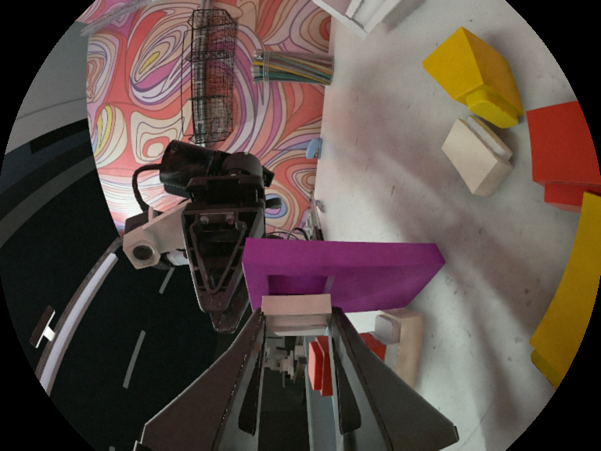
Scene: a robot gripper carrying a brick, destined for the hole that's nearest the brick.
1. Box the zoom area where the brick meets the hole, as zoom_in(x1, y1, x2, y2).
zoom_in(240, 240, 360, 360)
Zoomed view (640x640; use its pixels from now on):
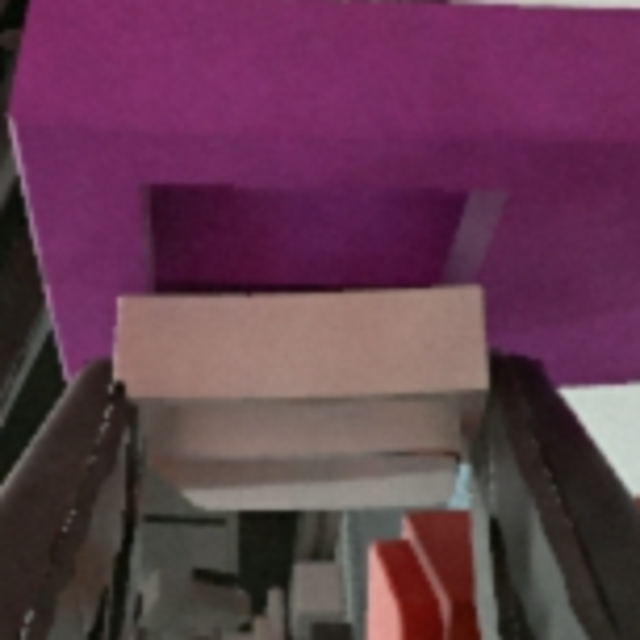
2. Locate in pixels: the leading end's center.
(312, 347)
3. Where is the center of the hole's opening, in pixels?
(311, 279)
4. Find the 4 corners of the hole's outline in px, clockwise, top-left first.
(138, 182), (510, 190), (444, 349), (150, 345)
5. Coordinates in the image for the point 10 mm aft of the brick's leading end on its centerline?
(312, 444)
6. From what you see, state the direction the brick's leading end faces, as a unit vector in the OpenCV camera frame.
[-0.01, -0.77, 0.64]
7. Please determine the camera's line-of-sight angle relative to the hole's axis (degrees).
61
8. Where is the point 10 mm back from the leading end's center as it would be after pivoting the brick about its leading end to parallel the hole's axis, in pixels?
(315, 440)
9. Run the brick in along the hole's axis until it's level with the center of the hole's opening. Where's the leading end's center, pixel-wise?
(310, 293)
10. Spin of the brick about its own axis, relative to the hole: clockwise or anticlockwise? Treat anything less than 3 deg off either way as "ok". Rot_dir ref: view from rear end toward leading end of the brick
anticlockwise
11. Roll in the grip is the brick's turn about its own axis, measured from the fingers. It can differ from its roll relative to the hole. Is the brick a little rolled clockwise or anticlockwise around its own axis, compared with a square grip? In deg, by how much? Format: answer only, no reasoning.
6 deg anticlockwise
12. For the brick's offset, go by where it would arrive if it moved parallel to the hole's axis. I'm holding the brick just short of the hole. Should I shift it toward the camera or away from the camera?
I should shift it toward the camera.
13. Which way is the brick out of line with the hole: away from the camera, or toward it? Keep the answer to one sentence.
It is out of line away from the camera.
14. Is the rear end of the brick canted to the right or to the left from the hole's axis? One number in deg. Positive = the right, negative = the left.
-1
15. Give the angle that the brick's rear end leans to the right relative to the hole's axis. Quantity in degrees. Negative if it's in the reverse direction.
-1
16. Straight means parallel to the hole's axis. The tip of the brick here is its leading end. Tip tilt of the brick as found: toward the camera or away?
As found, the tip is tilted 8° toward the camera.
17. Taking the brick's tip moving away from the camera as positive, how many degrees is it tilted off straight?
-8°
